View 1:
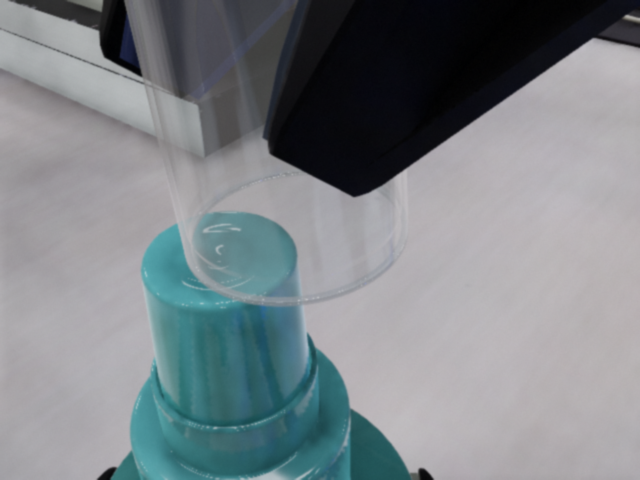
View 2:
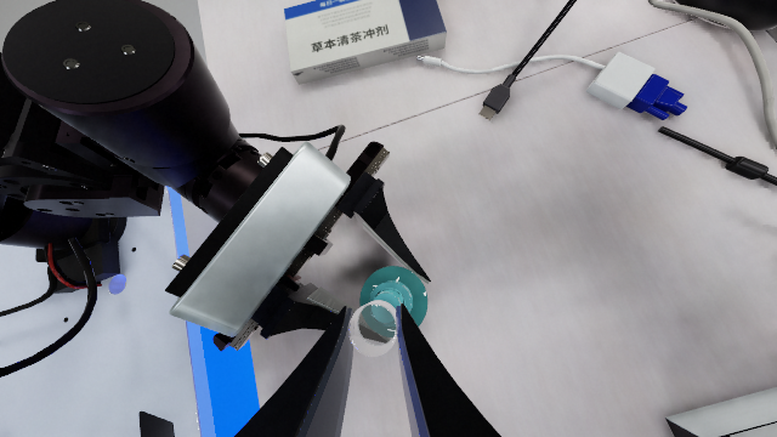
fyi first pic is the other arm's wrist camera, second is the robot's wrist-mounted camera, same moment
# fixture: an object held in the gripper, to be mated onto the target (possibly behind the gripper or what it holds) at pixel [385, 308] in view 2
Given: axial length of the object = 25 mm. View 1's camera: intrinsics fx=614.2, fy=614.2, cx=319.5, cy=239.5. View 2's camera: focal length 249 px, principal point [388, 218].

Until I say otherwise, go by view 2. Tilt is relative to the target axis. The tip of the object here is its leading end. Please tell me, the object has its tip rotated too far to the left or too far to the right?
Too far to the left.

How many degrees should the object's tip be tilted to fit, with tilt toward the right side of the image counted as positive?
3°

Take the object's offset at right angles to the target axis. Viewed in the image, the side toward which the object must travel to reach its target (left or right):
Right

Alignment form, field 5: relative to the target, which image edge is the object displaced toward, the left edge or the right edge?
Left edge

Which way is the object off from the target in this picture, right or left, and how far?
Left, 3 mm

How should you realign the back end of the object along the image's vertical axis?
Tilt it down

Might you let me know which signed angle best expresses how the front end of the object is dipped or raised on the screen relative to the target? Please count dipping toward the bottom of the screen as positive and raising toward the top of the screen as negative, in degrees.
+3°

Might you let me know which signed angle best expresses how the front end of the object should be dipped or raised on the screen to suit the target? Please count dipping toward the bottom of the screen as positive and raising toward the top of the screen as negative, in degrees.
-3°

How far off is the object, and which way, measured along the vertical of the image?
6 mm toward the bottom
